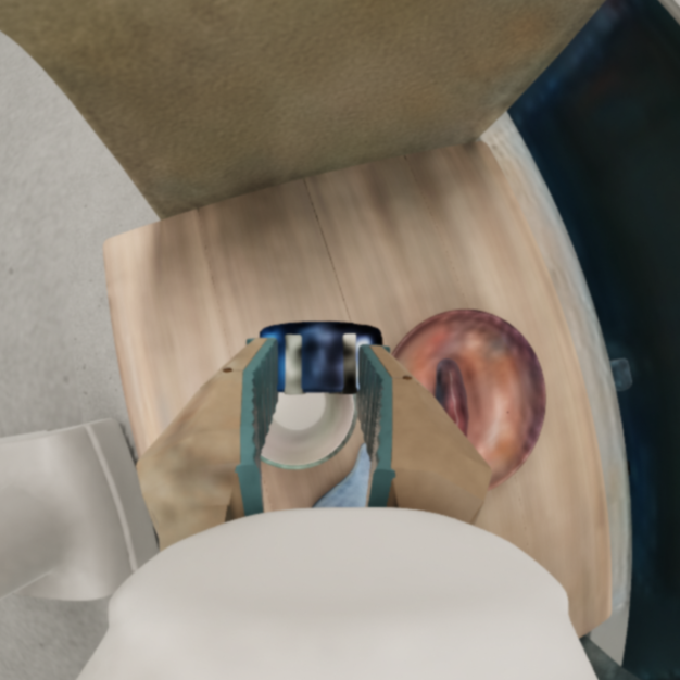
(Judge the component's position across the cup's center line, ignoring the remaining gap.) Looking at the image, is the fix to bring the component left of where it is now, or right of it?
The fix is to bring it left.

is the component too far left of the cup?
no

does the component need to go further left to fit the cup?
yes

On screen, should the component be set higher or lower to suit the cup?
lower

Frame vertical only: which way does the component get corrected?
Toward the bottom
